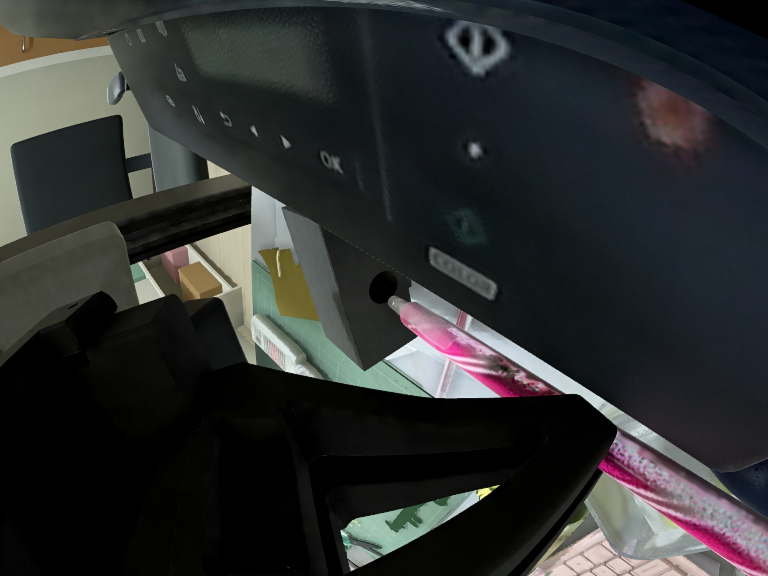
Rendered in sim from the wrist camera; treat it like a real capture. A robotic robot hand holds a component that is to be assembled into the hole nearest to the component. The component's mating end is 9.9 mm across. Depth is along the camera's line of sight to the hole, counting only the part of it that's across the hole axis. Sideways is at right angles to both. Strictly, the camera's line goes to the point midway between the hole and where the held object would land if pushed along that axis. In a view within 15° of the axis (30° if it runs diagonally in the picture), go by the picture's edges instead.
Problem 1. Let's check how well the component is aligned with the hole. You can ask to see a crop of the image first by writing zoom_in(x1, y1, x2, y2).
zoom_in(320, 220, 450, 350)
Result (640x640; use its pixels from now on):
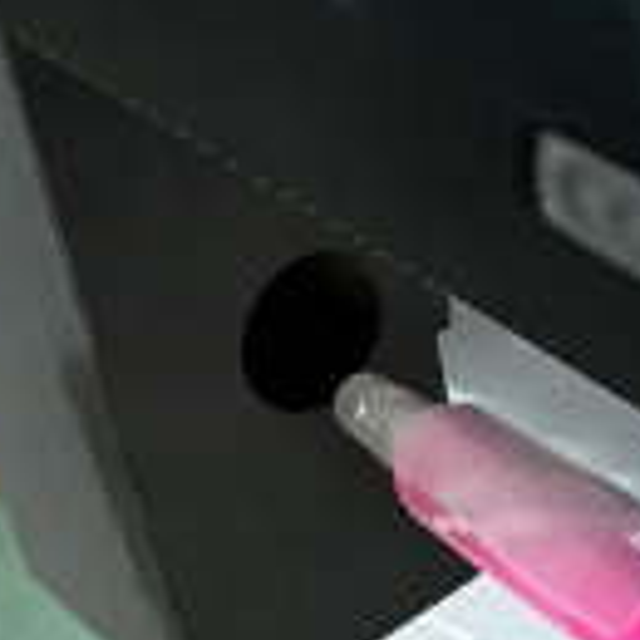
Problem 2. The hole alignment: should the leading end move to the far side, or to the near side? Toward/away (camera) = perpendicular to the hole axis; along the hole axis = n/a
far side
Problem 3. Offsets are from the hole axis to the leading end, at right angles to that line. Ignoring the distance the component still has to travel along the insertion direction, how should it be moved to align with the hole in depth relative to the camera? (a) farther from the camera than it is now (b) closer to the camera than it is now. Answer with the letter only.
a
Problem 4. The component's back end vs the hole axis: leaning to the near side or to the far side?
near side
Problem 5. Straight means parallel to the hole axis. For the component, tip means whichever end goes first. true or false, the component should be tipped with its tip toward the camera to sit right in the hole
true
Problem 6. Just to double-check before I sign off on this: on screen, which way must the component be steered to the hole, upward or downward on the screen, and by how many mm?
Upward, 3 mm
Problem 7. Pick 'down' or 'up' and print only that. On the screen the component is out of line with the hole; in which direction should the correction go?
up
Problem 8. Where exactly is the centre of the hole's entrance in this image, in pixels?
(313, 332)
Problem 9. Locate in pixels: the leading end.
(363, 402)
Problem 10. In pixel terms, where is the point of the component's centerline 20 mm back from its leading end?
(484, 485)
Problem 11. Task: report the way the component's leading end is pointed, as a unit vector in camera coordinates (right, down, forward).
[-0.42, -0.27, 0.87]
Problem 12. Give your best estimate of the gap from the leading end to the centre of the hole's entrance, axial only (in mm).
13
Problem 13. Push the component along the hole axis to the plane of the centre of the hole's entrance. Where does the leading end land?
(276, 350)
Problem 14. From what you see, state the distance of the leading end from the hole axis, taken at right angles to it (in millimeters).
4
